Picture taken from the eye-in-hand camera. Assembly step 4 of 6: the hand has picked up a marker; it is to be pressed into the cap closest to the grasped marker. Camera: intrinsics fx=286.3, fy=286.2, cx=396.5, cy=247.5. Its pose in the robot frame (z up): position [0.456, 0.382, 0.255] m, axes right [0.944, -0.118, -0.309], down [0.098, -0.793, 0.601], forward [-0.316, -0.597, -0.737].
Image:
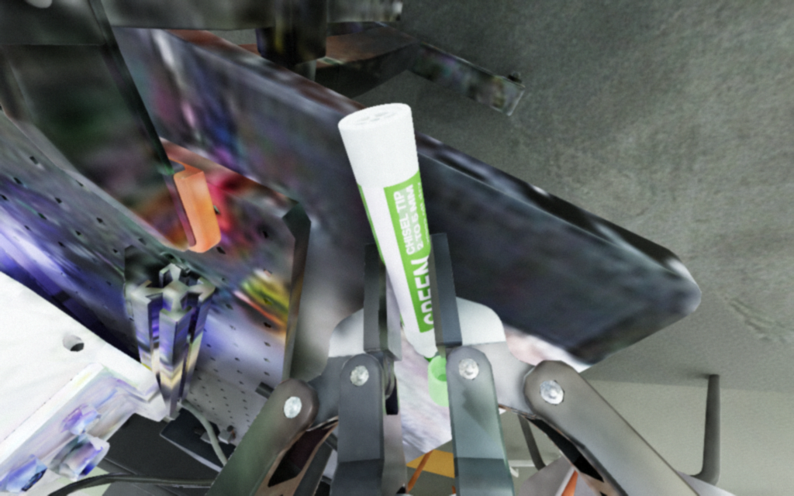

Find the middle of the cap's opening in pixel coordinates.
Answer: x=443, y=369
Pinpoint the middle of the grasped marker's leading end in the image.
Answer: x=429, y=357
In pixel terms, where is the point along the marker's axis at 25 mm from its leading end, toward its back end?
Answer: x=422, y=327
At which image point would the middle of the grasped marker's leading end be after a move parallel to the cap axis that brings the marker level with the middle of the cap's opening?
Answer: x=431, y=374
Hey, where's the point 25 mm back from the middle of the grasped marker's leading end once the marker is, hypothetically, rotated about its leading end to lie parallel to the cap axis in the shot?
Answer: x=426, y=326
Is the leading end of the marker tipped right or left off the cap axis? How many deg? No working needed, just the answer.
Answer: 4.4° right
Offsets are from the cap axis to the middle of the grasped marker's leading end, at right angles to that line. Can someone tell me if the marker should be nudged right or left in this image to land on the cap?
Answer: It should be nudged right.
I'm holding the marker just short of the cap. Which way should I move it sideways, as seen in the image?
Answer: Right.
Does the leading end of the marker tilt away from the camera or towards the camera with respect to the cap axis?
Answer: away
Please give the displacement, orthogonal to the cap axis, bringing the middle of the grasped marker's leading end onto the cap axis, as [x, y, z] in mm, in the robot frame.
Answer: [5.9, 0.0, -4.5]
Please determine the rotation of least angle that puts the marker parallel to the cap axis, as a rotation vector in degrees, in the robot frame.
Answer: [-3, 0, -4]
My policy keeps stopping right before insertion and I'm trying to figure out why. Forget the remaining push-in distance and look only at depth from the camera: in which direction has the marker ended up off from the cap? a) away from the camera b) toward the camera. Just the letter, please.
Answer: b
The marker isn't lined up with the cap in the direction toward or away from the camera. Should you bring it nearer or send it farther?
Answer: Farther
